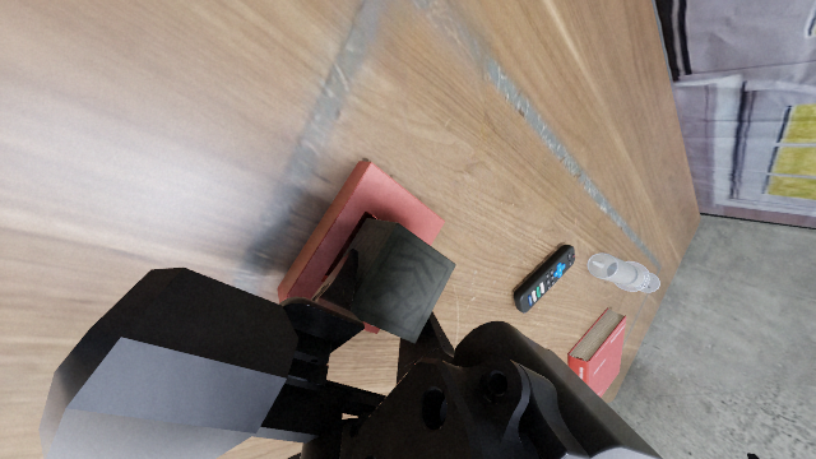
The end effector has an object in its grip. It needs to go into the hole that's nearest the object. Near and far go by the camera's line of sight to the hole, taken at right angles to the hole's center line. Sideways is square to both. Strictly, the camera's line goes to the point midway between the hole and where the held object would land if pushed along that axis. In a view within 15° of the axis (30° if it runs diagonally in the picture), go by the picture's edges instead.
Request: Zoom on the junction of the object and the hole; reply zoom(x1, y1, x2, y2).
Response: zoom(270, 180, 480, 390)
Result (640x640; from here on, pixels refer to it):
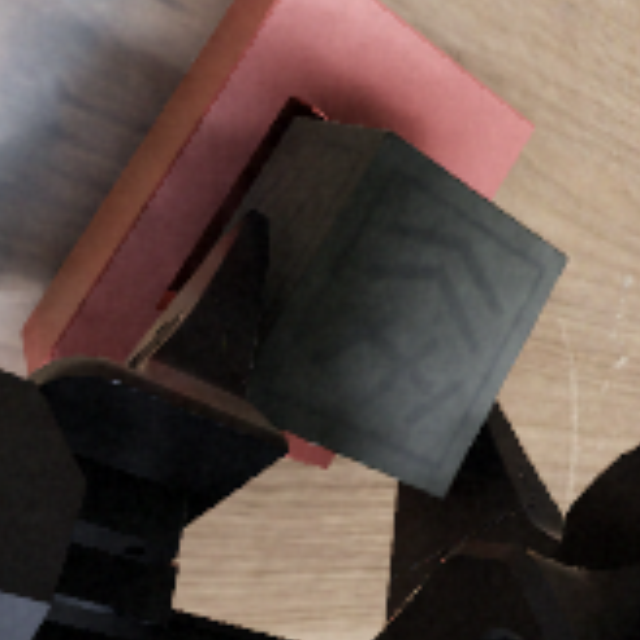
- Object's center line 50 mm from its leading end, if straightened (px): (421, 359)
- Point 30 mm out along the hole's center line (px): (366, 293)
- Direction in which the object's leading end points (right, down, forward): [-0.48, -0.09, 0.87]
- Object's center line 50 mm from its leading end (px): (413, 320)
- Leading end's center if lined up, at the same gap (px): (326, 257)
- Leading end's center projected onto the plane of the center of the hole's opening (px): (308, 252)
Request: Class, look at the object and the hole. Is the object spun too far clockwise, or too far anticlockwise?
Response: clockwise
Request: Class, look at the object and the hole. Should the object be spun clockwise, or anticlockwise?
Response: anticlockwise
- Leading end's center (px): (319, 263)
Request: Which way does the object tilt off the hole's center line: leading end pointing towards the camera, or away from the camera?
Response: Away
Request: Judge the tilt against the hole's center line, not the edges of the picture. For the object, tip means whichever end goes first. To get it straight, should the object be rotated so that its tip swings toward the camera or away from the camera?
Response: Toward the camera
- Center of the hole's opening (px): (314, 246)
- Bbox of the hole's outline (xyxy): [154, 93, 448, 378]
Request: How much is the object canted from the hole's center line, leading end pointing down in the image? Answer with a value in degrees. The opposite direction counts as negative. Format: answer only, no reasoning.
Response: 5.1
